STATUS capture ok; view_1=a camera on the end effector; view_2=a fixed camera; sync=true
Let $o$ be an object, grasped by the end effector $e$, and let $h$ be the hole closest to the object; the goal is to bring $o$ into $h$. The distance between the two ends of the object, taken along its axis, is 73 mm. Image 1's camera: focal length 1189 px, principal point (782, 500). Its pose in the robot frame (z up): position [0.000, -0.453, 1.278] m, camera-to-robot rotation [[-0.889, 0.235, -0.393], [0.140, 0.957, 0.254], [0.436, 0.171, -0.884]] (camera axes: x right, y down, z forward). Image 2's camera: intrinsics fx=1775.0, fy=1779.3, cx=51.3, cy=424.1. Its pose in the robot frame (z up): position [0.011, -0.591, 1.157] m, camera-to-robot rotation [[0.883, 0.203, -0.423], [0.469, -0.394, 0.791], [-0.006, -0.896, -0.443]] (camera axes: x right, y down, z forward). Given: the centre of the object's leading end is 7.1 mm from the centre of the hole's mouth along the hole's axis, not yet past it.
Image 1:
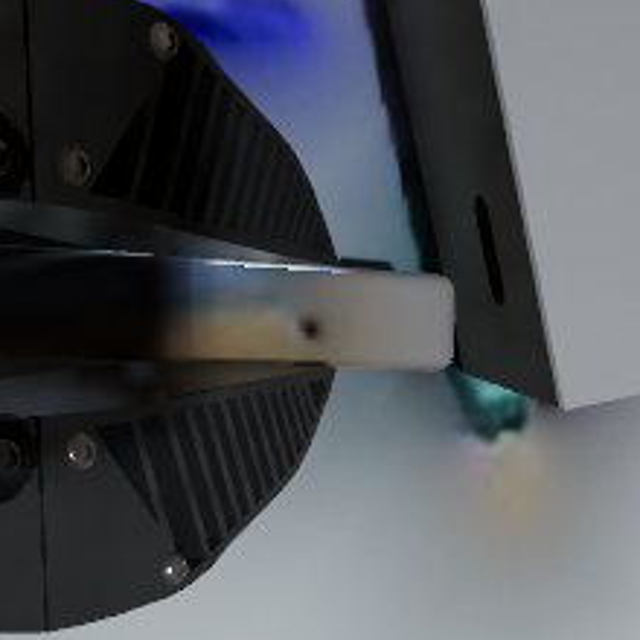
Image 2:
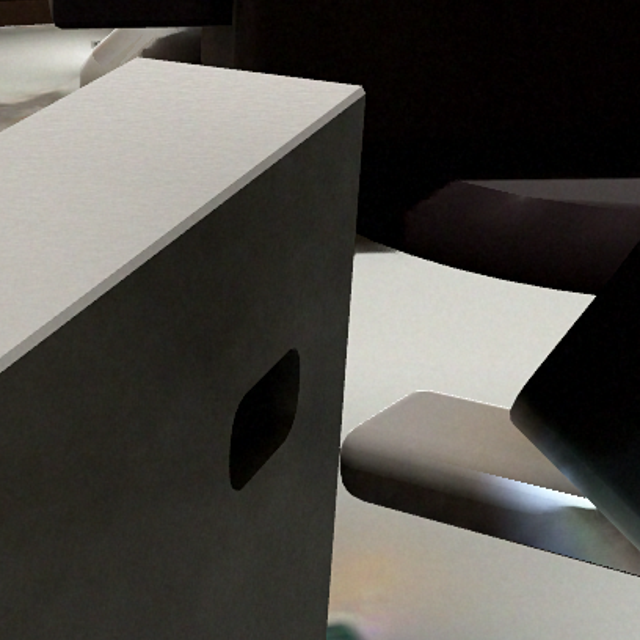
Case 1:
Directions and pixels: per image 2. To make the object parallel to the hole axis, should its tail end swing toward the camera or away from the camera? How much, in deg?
away, 14 deg

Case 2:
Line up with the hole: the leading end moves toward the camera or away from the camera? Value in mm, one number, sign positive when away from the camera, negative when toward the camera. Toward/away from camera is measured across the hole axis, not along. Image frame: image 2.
-11.6

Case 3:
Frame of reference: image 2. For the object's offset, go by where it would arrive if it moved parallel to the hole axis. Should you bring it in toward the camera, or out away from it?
In toward the camera

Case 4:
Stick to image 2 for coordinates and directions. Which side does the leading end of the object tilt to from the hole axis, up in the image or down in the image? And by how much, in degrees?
up, 2 deg

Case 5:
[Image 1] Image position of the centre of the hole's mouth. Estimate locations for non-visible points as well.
(489, 251)

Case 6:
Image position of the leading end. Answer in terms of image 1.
(452, 323)

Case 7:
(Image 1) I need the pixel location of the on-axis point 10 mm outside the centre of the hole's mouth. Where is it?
(426, 261)

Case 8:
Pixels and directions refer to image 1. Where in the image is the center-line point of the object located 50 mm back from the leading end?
(98, 306)

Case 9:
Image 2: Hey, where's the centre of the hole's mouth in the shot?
(265, 418)

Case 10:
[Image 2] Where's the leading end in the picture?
(371, 438)

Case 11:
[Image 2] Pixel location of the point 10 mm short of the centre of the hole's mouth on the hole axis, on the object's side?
(368, 440)

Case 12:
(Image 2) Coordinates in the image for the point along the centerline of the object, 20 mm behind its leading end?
(561, 485)

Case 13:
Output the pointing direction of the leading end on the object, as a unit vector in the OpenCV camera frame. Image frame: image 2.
[-0.75, -0.21, 0.63]

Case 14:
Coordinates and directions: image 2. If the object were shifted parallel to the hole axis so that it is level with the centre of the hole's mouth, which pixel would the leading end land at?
(302, 423)

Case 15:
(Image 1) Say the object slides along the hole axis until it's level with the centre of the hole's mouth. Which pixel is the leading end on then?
(495, 315)

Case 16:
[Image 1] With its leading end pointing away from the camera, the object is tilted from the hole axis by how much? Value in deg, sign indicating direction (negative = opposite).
6

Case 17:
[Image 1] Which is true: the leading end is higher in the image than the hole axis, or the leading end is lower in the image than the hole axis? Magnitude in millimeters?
lower, 10.2 mm

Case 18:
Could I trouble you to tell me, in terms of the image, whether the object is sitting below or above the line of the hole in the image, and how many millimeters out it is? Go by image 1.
Below, 10.2 mm
